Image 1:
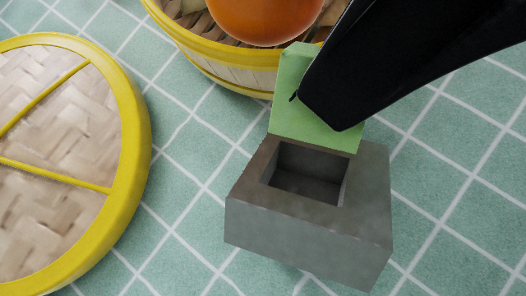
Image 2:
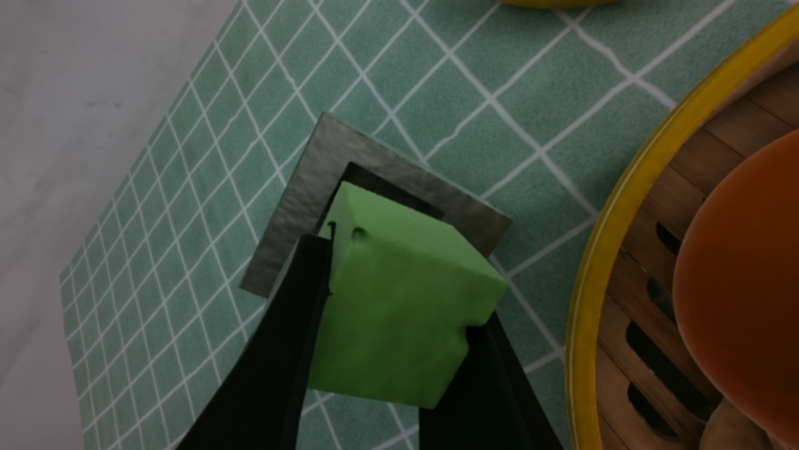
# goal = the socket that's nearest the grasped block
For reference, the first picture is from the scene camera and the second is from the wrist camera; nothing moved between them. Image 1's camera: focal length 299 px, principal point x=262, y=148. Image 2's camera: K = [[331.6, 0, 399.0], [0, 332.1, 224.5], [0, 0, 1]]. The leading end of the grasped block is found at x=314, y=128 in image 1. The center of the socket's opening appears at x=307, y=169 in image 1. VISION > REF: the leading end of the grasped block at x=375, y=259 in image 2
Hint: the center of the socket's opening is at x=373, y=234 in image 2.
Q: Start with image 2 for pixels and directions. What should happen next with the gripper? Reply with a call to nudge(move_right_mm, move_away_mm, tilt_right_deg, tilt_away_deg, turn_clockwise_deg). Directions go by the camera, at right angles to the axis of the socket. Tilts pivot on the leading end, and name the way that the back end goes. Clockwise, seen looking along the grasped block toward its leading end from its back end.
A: nudge(0.6, 1.6, -7, -4, 4)
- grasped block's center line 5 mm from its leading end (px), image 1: x=317, y=117
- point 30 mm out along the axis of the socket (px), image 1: x=320, y=114
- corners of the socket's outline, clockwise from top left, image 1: x=280, y=140, x=350, y=158, x=342, y=208, x=257, y=182
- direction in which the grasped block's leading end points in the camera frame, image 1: [-0.14, 0.88, 0.45]
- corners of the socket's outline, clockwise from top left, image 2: x=349, y=160, x=447, y=213, x=394, y=298, x=299, y=256
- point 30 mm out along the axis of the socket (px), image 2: x=379, y=274
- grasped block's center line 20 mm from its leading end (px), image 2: x=391, y=300
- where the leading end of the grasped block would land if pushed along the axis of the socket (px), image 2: x=371, y=230
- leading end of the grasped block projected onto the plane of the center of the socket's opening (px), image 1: x=304, y=170

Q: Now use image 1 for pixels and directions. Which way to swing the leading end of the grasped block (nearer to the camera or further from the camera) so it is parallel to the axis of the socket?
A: further

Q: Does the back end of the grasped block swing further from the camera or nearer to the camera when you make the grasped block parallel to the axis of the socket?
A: nearer

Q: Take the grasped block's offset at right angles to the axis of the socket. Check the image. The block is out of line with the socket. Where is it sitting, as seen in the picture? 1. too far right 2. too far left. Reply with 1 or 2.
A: 2

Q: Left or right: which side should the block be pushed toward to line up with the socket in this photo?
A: right
